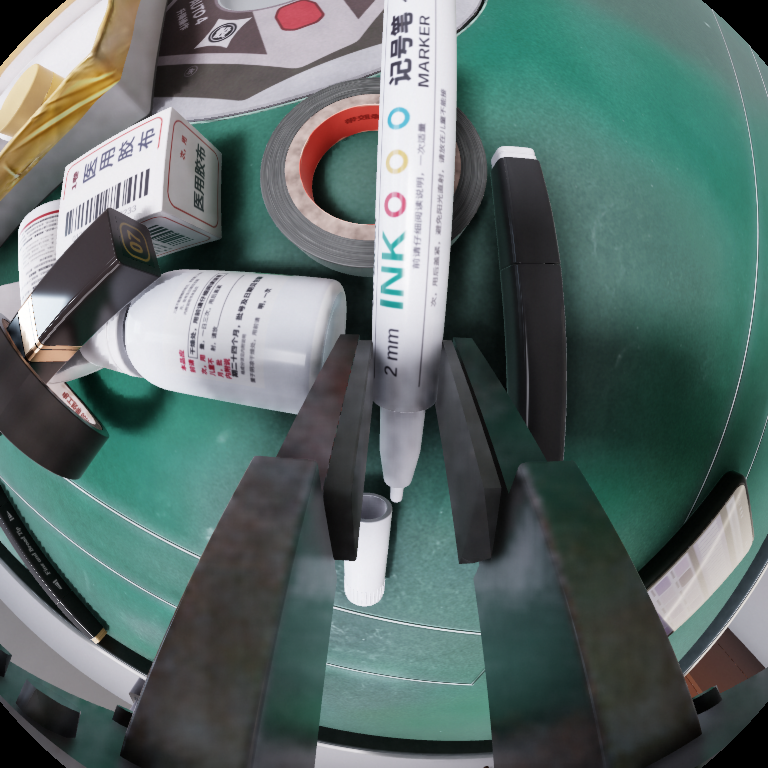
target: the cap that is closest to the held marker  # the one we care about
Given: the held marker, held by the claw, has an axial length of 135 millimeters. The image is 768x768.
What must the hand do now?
Swing the held marker's back end 7° further from the camera, pivoting on its leading end. Shift the held marker 8.0 mm to the left and 4.3 mm further from the camera. Then push it straight in.

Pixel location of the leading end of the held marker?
[396, 501]

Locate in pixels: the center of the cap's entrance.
[367, 506]

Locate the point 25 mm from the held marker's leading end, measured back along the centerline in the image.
[401, 424]

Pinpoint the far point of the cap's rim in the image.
[368, 495]

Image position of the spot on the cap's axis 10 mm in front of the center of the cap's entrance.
[368, 479]

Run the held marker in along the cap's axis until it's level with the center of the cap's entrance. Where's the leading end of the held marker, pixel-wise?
[394, 517]

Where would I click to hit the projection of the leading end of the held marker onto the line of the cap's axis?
[368, 490]
